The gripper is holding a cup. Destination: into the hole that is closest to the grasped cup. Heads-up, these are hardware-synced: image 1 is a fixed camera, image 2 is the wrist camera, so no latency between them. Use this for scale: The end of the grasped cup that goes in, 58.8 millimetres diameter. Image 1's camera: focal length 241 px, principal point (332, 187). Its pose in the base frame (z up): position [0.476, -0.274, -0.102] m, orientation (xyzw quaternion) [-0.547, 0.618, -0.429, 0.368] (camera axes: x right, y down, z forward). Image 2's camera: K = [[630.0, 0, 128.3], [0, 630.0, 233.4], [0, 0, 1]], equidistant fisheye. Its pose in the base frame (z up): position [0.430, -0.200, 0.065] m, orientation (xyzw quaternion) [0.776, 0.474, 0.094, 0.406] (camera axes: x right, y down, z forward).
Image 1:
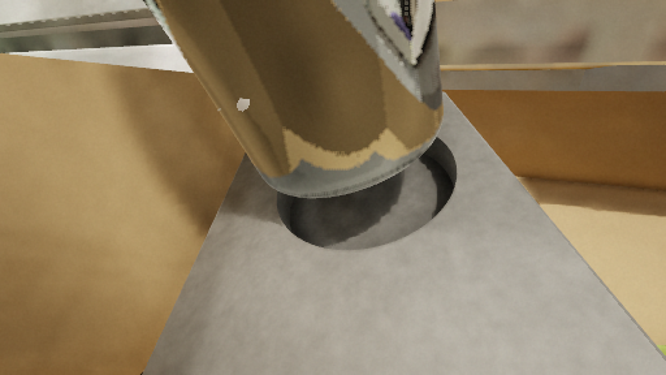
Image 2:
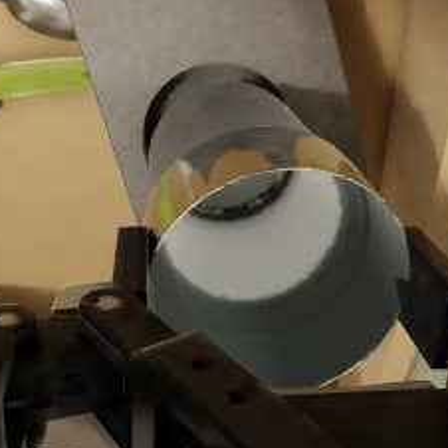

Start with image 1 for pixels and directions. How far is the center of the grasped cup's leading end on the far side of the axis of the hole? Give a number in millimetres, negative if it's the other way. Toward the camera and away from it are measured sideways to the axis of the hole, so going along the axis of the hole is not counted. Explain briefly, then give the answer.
Image 1: leading end at (350, 151), hole at (358, 172)
Image 2: leading end at (224, 151), hole at (219, 139)
Let g be the gap along the axis, d the offset away from image 1's camera, and s the offset to the right in image 1
s ≈ -0.5 mm
In image 1 it looks 7.3 mm out along the axis: 0.77 g + 0.64 d = 7.3
In image 2 it looks 4.9 mm out along the axis: 0.21 g + 0.95 d + 0.21 s = 4.9
Solving: g = 6.2 mm, d = 3.9 mm
Answer: 3.9

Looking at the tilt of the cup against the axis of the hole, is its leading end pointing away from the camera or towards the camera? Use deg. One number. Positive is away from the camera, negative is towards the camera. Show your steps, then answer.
If it were straight, the cup would be seen about 56° from end-on
It's seen about 65° from end-on
Its tail end leans 65 - 56 = 9° away from the camera, so its leading end points towards the camera
Answer: -9
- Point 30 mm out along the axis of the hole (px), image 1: (333, 86)
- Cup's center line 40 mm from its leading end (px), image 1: (302, 14)
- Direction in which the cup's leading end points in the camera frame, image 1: [0.34, 0.78, 0.52]
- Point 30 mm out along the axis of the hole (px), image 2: (222, 158)
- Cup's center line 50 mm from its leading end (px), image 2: (248, 210)
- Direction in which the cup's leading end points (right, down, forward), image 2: [-0.01, -0.47, 0.88]
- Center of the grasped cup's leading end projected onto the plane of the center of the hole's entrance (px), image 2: (224, 148)
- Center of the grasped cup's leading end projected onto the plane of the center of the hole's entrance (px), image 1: (355, 165)

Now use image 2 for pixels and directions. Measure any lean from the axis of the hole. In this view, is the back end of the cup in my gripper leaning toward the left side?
No

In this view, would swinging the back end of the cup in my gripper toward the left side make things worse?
No
